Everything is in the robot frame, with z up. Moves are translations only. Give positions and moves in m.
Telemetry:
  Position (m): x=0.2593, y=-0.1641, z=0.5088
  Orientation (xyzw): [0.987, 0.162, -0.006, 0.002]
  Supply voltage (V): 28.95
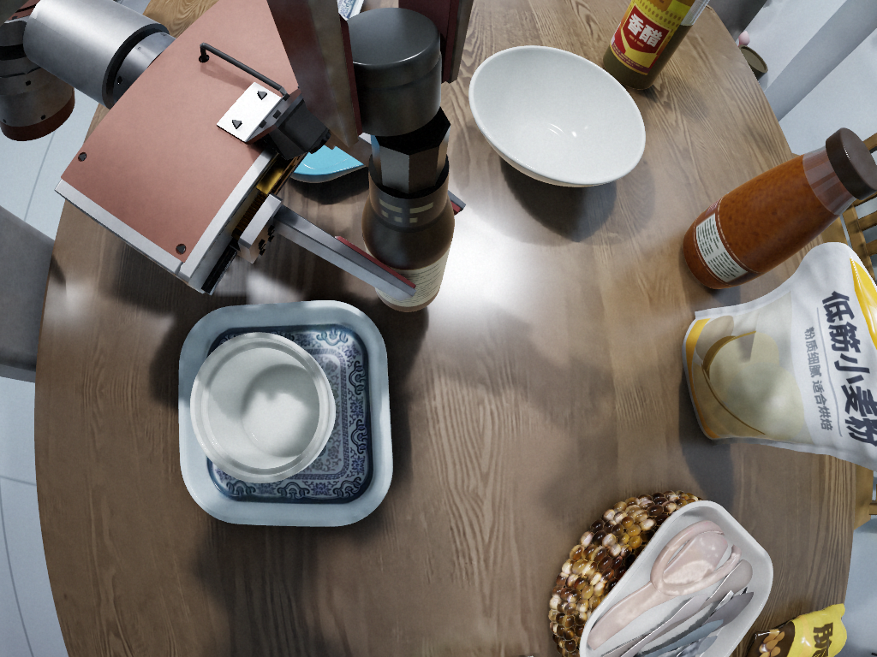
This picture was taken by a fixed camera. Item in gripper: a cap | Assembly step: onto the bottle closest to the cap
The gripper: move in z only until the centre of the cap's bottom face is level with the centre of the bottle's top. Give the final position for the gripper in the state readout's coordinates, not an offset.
x=0.2593, y=-0.1641, z=0.5036
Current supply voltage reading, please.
28.95 V
